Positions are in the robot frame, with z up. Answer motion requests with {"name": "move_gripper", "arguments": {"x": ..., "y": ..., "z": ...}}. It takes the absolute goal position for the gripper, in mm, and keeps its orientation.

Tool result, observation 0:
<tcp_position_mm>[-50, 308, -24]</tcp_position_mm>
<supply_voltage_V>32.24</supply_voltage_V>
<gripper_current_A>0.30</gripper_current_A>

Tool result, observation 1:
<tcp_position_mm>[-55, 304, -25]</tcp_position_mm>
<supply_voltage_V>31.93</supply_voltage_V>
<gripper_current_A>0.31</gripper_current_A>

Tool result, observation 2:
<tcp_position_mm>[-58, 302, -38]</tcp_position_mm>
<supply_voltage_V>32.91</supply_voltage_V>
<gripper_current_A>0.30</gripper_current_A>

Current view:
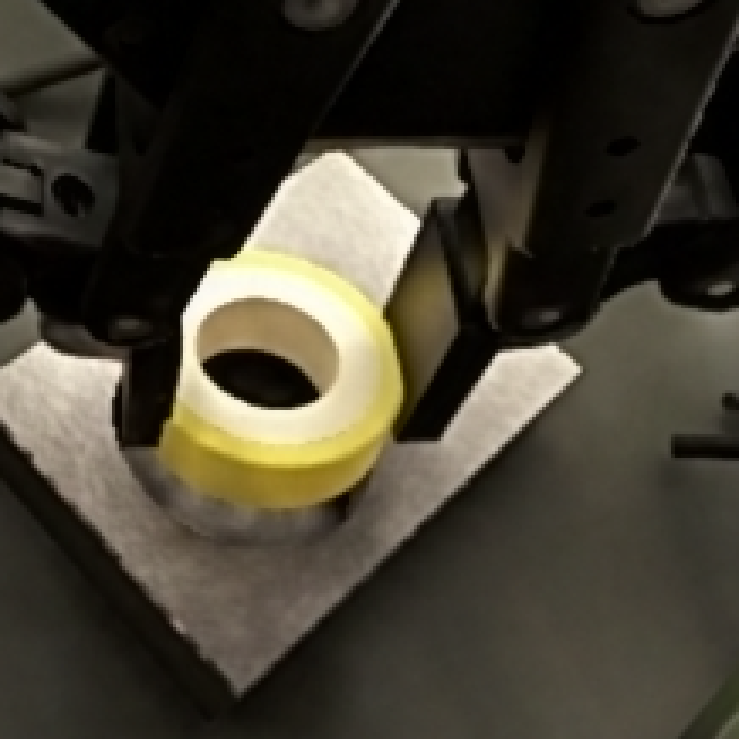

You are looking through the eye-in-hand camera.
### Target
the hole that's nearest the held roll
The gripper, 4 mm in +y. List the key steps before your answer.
Now at [-58, 302, -38]
Move by [0, 4, 0]
x: -58 + 0 = -58
y: 302 + 4 = 306
z: -38 + 0 = -38
So: {"name": "move_gripper", "arguments": {"x": -58, "y": 306, "z": -38}}
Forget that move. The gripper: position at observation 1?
[-55, 304, -25]
